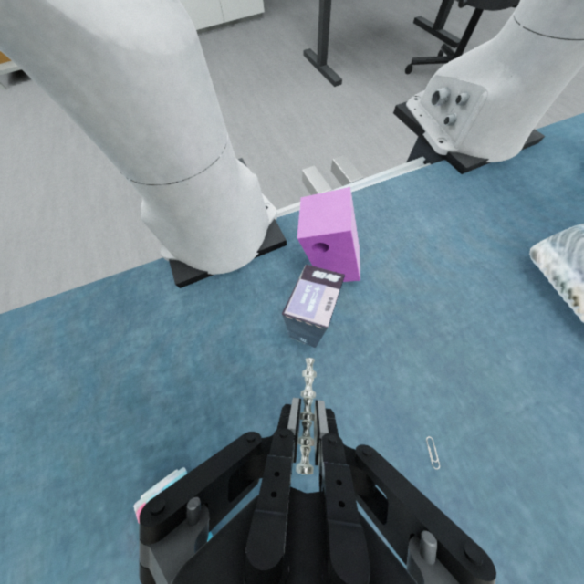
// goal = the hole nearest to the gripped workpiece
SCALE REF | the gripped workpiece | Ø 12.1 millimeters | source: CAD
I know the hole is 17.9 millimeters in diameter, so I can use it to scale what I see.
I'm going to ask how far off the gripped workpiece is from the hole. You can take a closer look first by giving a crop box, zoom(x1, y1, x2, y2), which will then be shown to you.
zoom(200, 200, 450, 450)
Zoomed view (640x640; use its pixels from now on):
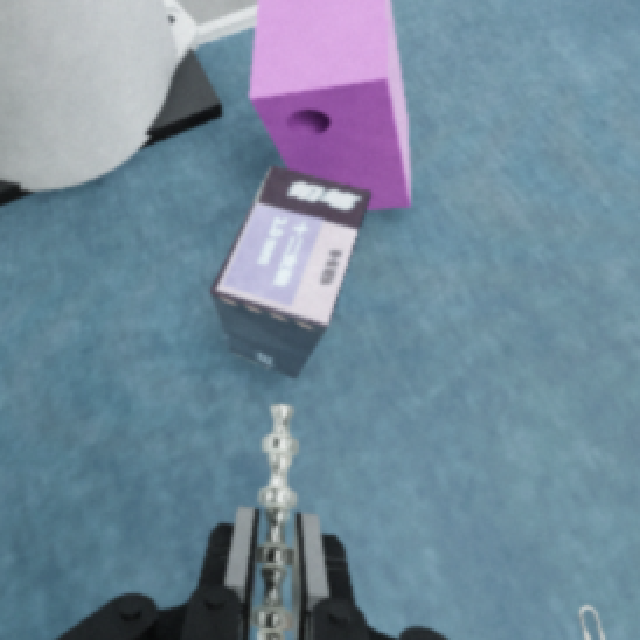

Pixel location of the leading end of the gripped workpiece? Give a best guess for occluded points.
(282, 405)

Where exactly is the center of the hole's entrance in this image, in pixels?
(308, 122)

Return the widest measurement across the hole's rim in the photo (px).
44

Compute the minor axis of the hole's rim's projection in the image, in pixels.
25

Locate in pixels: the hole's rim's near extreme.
(309, 109)

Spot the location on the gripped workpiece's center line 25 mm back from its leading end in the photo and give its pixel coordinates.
(278, 483)

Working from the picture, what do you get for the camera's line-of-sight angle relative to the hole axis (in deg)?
55.9

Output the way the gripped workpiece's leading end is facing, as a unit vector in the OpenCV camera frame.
[0.09, -0.85, 0.52]

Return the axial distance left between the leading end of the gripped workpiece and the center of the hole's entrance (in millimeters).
111

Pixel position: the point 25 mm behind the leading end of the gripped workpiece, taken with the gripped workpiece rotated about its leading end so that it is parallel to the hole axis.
(278, 484)

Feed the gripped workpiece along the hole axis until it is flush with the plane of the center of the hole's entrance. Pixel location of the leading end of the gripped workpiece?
(296, 129)

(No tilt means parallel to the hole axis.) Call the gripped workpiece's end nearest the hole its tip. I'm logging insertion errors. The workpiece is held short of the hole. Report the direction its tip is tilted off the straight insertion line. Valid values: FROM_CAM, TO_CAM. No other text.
FROM_CAM

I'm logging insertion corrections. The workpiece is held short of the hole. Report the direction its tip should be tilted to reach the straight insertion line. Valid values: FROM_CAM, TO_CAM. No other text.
TO_CAM

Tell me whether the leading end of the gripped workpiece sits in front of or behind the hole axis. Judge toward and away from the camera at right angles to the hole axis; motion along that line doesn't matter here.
behind

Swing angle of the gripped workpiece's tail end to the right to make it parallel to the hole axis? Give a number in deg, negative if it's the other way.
-0.2
